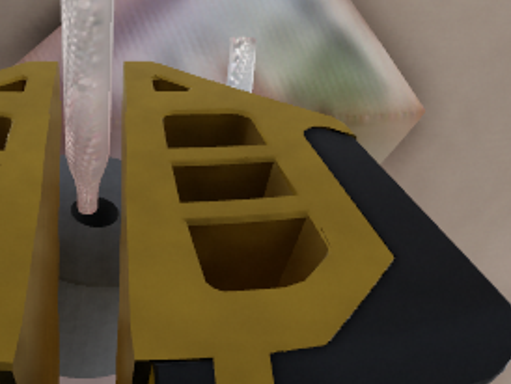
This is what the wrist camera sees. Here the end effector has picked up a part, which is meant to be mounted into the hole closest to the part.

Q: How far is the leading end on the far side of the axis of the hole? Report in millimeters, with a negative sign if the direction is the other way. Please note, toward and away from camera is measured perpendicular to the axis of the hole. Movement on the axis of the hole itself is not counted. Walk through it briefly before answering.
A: Leading end at (87, 206), hole at (94, 211)
Gap along the axis ≈ 2.4 mm
Pushed straight in, it lands at (85, 216)
Its miss has a component of 6.6 px nearer to the camera
Scale that way ≈ 3.65 px/mm
Offset = 6.6 / 3.65 = 1.8 mm
Answer: -1.8
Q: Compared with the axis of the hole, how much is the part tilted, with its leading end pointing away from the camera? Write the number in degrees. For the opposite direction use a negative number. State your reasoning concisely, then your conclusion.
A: If it were straight, the part would be seen about 49° from end-on
It's seen about 36° from end-on
Its back end leans 49 - 36 = 13° nearer to the camera, so its leading end points further from the camera
Answer: 13
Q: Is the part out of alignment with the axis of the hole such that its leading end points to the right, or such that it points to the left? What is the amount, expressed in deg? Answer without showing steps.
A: 5° right
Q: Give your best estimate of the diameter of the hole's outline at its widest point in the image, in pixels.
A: 49
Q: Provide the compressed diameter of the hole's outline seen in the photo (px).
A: 31
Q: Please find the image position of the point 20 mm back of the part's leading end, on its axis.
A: (87, 129)
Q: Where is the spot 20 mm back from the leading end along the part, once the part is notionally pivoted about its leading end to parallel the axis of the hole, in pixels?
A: (102, 111)
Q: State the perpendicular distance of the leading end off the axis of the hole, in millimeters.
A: 2.3
